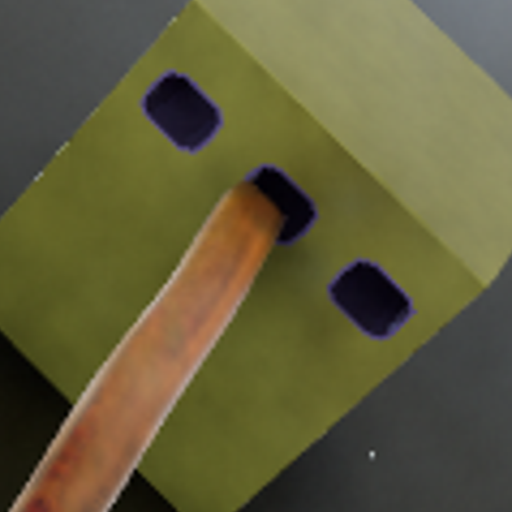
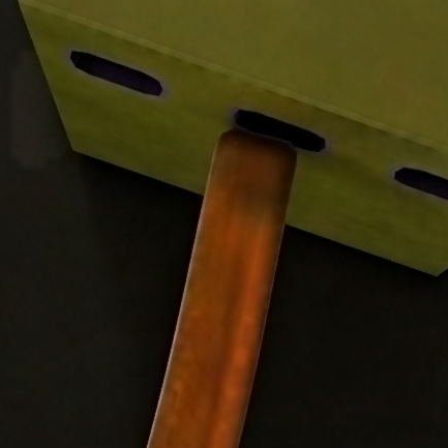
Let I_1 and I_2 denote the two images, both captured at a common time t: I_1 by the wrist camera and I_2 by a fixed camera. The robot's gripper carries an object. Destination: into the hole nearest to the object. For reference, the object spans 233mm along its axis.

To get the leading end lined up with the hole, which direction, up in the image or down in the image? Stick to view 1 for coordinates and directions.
up
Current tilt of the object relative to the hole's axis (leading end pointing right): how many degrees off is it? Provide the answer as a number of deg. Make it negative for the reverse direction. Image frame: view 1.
-7
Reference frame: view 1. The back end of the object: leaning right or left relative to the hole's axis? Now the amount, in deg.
right, 7°
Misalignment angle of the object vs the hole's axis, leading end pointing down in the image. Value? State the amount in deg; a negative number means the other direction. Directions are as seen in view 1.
-2
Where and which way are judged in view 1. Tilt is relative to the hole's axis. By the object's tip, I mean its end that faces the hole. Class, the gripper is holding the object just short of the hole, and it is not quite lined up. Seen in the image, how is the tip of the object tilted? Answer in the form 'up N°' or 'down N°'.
up 2°
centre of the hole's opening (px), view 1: (275, 205)
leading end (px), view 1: (253, 208)
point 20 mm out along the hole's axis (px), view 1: (225, 253)
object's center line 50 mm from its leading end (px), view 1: (153, 362)
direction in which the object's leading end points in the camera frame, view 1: [0.32, -0.36, 0.88]
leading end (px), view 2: (259, 138)
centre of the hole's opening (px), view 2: (279, 131)
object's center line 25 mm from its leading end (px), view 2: (210, 349)
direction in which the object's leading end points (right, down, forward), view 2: [0.19, -0.95, 0.26]
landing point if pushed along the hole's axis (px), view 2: (262, 130)
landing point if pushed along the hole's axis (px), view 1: (256, 206)
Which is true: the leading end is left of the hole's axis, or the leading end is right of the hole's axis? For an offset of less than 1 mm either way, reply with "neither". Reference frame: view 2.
left
